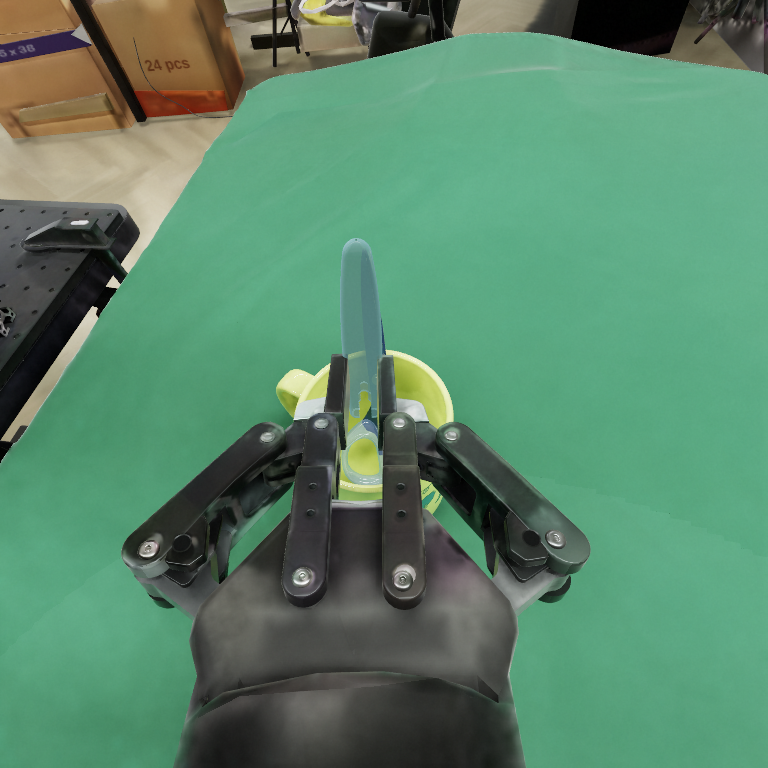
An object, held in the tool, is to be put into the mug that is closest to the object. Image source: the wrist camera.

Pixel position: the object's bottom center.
(365, 412)
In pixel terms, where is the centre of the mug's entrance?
(372, 413)
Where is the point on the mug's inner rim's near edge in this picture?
(390, 482)
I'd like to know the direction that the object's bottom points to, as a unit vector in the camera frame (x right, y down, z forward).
[-0.01, 0.53, 0.85]
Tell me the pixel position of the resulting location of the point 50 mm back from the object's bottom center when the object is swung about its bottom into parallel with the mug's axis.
(351, 358)
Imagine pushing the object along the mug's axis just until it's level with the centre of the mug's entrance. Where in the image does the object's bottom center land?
(365, 414)
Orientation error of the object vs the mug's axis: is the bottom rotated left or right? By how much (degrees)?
left, 6°
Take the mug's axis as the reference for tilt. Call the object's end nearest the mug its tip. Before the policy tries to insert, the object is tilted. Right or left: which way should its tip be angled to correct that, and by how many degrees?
Right, 6 degrees
